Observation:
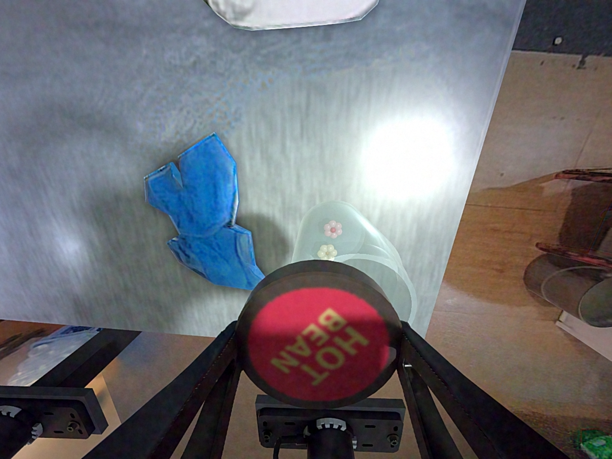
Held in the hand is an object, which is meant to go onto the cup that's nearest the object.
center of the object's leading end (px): [317, 329]
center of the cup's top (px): [353, 310]
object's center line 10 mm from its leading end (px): [317, 346]
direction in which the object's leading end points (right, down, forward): [0.03, -0.28, 0.96]
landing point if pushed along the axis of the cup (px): [317, 320]
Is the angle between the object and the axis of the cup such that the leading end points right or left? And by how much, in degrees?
left, 1°
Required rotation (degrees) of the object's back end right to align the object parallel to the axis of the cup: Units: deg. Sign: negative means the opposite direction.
-1
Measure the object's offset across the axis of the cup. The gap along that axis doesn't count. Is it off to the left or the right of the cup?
left
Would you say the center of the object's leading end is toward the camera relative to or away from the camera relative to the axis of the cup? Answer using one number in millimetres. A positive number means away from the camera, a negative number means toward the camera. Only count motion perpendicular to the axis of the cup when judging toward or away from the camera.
+3.6
